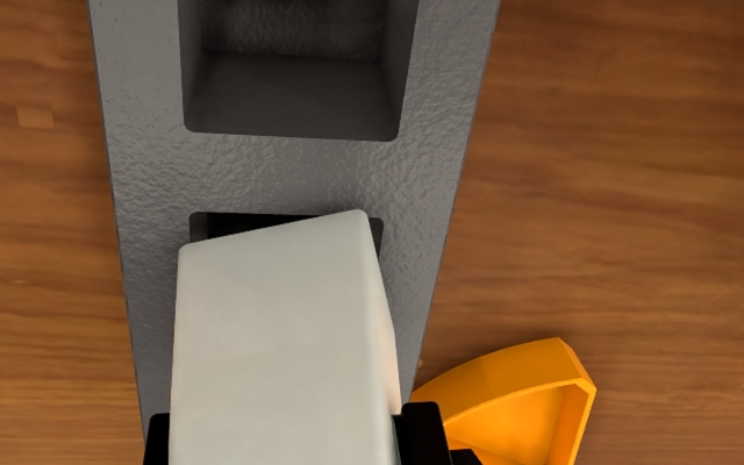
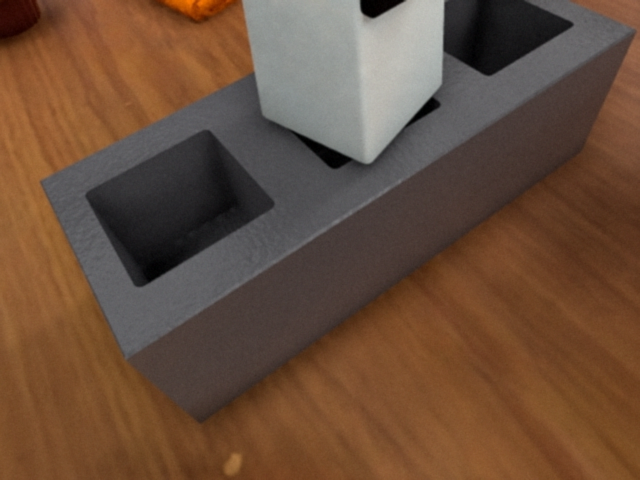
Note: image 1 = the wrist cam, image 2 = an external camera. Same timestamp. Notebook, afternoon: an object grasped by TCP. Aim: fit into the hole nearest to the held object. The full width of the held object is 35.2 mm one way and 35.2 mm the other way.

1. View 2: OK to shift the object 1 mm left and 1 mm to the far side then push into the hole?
Not yet. Turn the object 17° clockwise, as seen from its tail end. Then make that move, and push it straight in.
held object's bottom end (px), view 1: [293, 291]
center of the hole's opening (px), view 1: [284, 286]
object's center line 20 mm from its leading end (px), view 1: [296, 370]
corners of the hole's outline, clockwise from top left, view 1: [188, 211], [385, 217], [364, 349], [195, 348]
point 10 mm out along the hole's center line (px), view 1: [284, 322]
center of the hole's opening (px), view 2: [347, 102]
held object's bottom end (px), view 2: [351, 101]
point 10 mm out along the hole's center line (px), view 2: [345, 71]
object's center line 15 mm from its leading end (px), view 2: [348, 51]
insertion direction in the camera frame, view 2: [0.11, 0.58, 0.81]
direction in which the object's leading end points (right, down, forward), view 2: [0.11, 0.56, 0.82]
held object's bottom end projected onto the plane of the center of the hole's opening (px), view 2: [352, 105]
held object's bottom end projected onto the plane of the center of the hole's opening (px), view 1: [293, 286]
